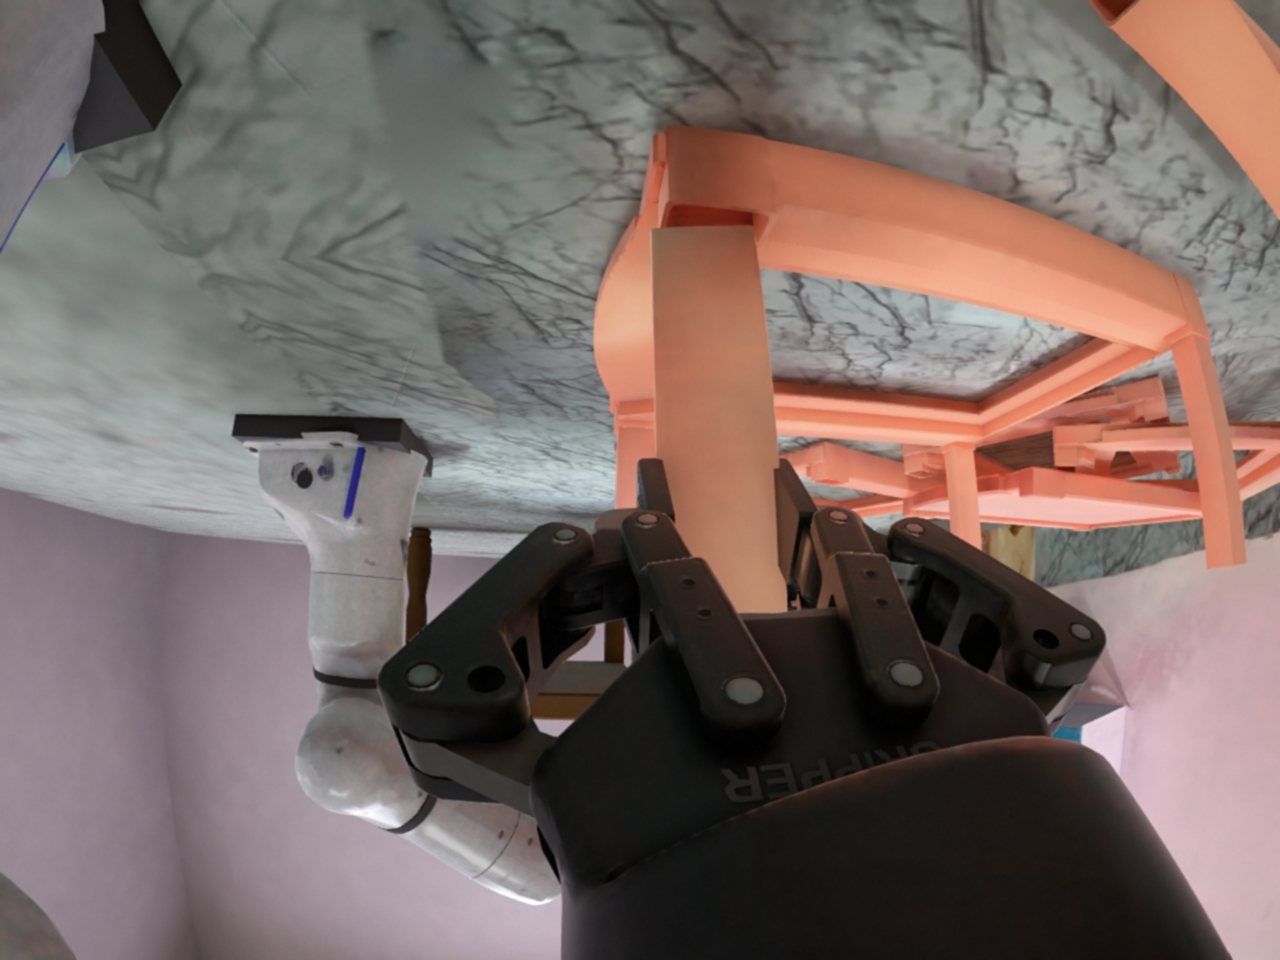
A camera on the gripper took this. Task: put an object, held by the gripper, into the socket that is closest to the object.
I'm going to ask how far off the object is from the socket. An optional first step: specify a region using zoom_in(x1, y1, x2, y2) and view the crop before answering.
zoom_in(490, 60, 1090, 660)
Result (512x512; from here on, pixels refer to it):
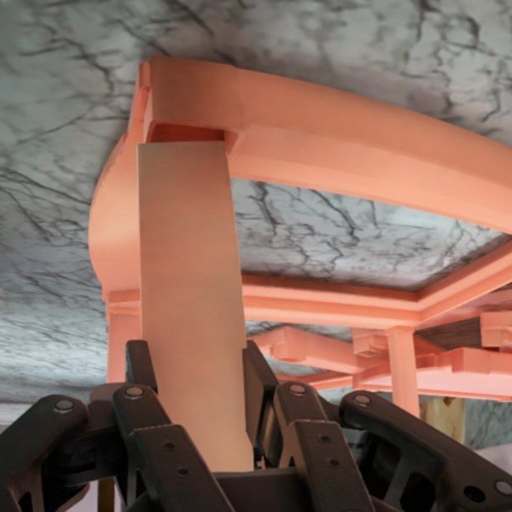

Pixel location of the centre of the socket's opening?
(193, 140)

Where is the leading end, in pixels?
(181, 156)

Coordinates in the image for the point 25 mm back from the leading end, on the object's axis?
(184, 206)

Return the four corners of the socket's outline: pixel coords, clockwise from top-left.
(154, 121), (241, 132), (228, 158), (147, 150)

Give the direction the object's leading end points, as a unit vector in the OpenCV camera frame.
[-0.01, -0.97, 0.23]

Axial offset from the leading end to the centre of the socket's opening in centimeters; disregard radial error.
0.93 cm

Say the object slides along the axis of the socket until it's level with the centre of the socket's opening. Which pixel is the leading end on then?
(180, 139)

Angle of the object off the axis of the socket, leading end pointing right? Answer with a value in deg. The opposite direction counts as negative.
-2

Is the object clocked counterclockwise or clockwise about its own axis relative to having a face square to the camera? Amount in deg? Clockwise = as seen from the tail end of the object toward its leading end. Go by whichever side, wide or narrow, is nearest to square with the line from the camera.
Clockwise, 3°

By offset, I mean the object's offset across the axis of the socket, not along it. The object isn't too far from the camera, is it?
No, it isn't.

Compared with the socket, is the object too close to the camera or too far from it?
Too close

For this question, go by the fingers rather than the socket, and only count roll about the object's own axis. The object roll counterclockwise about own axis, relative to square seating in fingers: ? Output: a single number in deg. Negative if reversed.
8

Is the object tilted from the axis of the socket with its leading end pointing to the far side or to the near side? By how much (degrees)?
Far side, 1°

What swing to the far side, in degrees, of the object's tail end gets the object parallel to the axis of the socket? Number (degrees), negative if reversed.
1

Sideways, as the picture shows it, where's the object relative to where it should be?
Too far left

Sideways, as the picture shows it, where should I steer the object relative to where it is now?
Further right

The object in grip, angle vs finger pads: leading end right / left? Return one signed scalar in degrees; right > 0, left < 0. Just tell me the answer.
0

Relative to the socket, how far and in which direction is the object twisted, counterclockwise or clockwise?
It's twisted 11° counterclockwise.
